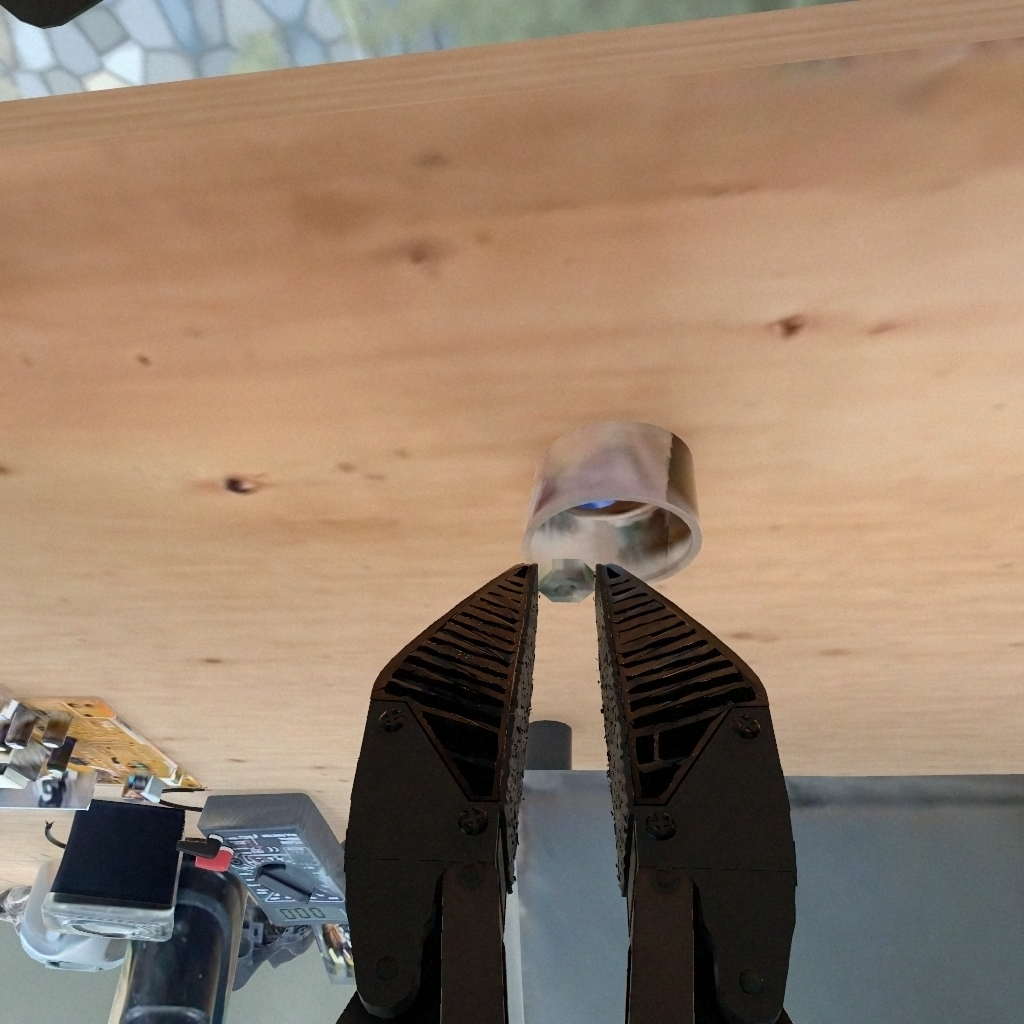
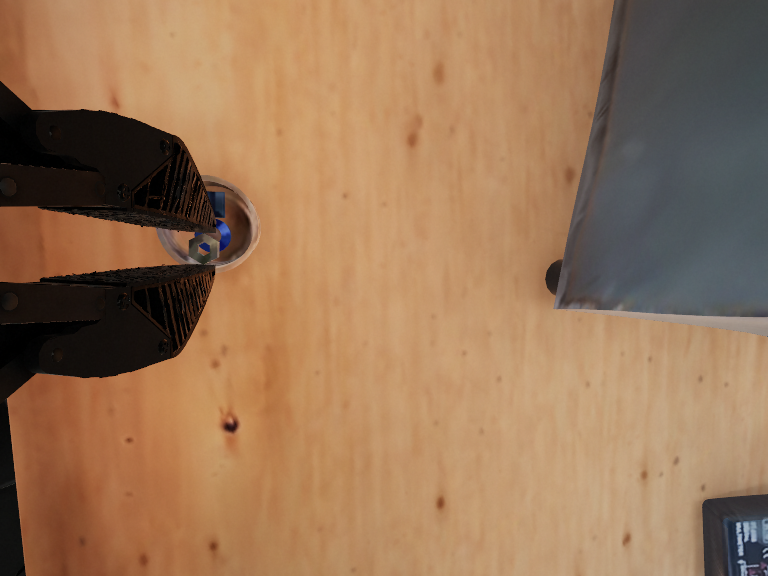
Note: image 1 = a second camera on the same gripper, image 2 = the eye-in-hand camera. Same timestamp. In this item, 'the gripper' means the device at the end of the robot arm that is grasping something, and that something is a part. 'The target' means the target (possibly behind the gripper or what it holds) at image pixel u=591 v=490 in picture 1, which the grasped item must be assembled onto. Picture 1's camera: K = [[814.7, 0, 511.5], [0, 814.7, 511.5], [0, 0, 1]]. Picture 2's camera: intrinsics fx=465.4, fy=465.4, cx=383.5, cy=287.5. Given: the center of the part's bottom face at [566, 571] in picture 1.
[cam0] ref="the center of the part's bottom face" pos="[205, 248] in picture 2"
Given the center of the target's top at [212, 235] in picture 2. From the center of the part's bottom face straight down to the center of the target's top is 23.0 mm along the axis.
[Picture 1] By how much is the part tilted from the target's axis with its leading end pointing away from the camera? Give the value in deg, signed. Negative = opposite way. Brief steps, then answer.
Leading end at [566, 571]
10 mm back along its center line: [566, 609]
If it were straight, that would be at [566, 609]
The difference has a component of 0.3 px nearer to the camera
At about 2.09 px/mm, that's 0.3 / 2.09 = 0.1 mm
Its rear end leans asin(0.1 / 10) = 1° that way, so its leading end points further from the camera
=> 1

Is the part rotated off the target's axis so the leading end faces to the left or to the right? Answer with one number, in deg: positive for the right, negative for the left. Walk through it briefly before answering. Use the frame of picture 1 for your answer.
Leading end at [566, 571]
10 mm back along its center line: [566, 609]
If it were straight, that would be at [566, 609]
The difference has a component of 0.1 px to the right
At about 4.44 px/mm, that's 0.1 / 4.44 = 0.0 mm
Its rear end leans asin(0.0 / 10) = 0° that way
=> 0

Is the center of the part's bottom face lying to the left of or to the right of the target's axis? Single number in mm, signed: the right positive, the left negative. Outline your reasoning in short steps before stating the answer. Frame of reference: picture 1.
Leading end at [566, 571], target at [591, 490]
Gap along the axis ≈ 23.0 mm
Pushed straight on, it lands at [566, 492]
Its miss has a component of 24.8 px to the left
Scale that way ≈ 4.04 px/mm
Offset = 24.8 / 4.04 = 6.1 mm
=> -6.1
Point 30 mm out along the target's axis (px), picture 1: [593, 596]
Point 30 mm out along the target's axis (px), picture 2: [200, 233]
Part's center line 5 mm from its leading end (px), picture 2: [203, 248]
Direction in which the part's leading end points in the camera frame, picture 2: [-0.19, -0.08, 0.98]
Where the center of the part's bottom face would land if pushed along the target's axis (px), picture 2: [213, 248]
